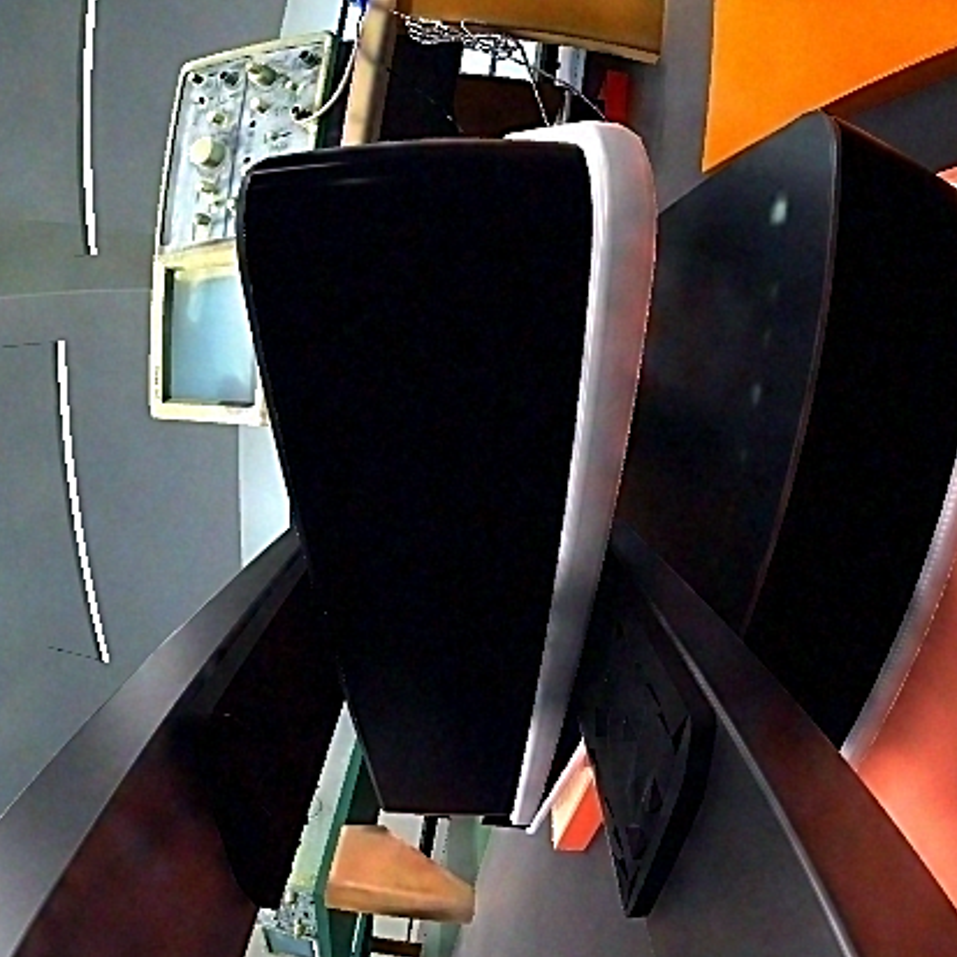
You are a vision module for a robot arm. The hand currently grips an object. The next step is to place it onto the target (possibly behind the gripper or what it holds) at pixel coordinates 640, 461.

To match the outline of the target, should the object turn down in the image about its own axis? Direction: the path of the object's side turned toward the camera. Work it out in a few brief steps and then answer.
Across its leading end, its midline runs from (523, 634) to (558, 132)
Matched to the target, that would run from (529, 694) to (541, 154)
So it's rolled about 22° down in the image
Final answer: no

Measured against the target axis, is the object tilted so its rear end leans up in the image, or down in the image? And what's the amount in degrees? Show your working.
Leading end at (542, 442)
30 mm back along its center line: (383, 443)
If it were straight, that would be at (384, 421)
The difference has a component of 22.3 px down in the image
At about 5.23 px/mm, that's 22.3 / 5.23 = 4.3 mm
Its rear end leans asin(4.3 / 30) = 8° that way, so its leading end points up in the image
Final answer: down, 8°
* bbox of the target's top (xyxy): [554, 86, 836, 887]
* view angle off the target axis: 73°
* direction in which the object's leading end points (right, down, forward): [1.00, 0.00, -0.04]
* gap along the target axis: 19.5 mm
